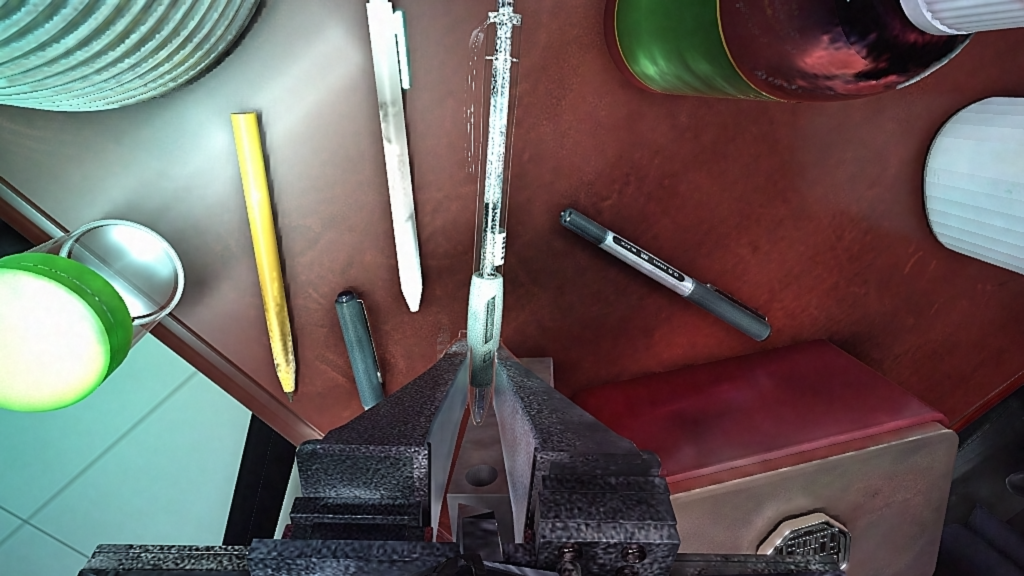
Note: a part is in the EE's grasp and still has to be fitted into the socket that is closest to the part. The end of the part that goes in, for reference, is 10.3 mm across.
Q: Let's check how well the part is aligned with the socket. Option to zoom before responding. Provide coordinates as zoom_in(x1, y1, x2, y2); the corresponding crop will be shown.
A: zoom_in(400, 310, 590, 500)
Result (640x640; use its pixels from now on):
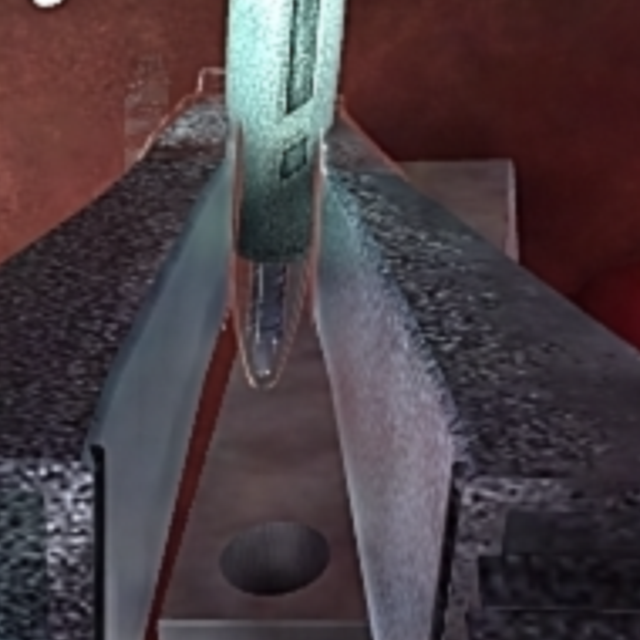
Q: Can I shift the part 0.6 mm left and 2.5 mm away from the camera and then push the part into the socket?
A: Not yet. That move goes the wrong way. Tilt the part's back end 9° left, pivoting on its leading end. Shift the part 0.6 mm left and 2.5 mm toward the camera. Then slide it straight in.
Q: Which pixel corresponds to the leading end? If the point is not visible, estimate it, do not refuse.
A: (261, 382)
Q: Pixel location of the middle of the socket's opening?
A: (275, 557)
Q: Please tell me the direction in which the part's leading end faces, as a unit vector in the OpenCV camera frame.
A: [-0.08, 0.94, 0.34]
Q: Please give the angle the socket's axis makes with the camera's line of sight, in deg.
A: 51°
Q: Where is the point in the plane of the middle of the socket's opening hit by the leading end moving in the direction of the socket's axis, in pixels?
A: (279, 542)
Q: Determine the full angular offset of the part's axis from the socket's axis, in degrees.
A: 9°
